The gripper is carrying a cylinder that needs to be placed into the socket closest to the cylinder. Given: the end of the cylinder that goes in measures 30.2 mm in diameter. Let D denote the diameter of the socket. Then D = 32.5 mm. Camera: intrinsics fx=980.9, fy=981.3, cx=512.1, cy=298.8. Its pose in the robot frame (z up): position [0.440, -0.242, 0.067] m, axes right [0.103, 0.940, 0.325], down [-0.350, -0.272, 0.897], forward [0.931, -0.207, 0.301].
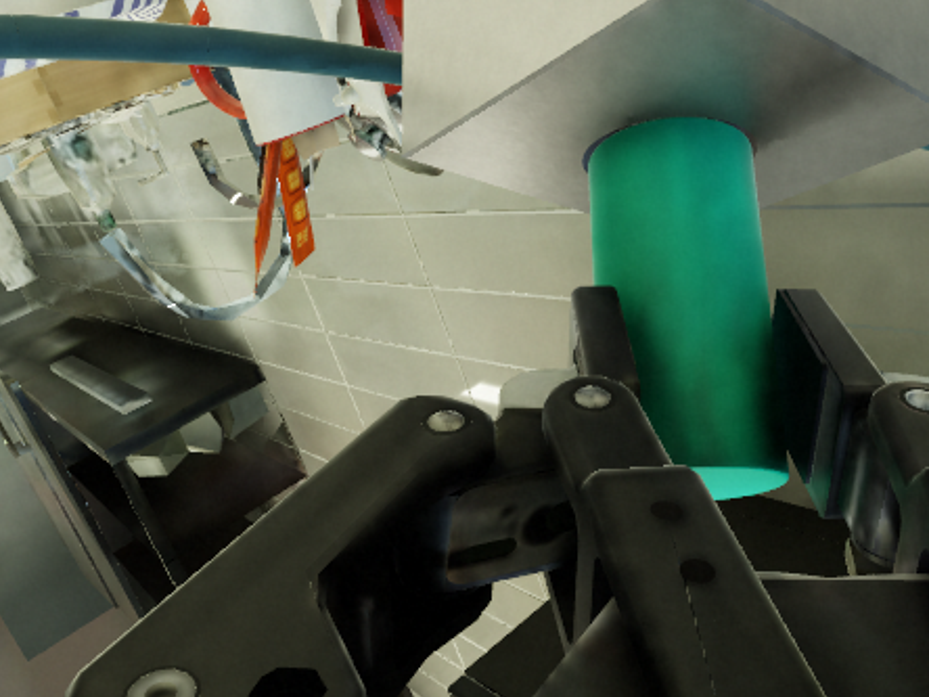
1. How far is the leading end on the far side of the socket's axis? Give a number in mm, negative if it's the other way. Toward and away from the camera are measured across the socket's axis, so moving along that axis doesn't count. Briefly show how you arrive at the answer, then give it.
Leading end at (668, 158), socket at (668, 157)
Gap along the axis ≈ 1.3 mm
Pushed straight in, it lands at (668, 152)
Its miss has a component of 5.2 px to the near side
Scale that way ≈ 2.26 px/mm
Offset = 5.2 / 2.26 = 2.3 mm
So: -2.3

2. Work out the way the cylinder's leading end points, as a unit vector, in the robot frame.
[0.67, 0.16, -0.73]

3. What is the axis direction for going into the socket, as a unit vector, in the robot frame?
[0.61, 0.18, -0.78]

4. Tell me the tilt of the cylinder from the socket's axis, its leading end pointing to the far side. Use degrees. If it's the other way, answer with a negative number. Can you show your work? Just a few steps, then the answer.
If it were straight, the cylinder would be seen about 65° from end-on
It's seen about 61° from end-on
Its rear end leans 65 - 61 = 4° to the near side, so its leading end points to the far side
So: 4

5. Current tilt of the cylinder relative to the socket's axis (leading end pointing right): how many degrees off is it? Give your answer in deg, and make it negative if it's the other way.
-1

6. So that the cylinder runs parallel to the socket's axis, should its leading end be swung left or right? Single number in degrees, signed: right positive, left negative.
1

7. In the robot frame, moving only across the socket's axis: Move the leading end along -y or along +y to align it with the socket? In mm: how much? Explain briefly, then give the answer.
Move right ≈ 0.0 mm, along [-0.03, 0.98, 0.20]
Move to the far side ≈ 2.3 mm, along [0.80, -0.10, 0.60]
y: 0.0 × 0.98 + 2.3 × -0.1 = -0.2 mm
So: -y, 0.2 mm
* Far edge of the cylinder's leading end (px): (671, 195)
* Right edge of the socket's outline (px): (757, 148)
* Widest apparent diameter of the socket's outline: 176 px
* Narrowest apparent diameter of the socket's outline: 73 px
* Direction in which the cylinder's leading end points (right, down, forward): [-0.02, -0.93, 0.37]
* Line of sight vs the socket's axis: 65°
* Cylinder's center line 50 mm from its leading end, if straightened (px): (689, 424)
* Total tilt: 5°
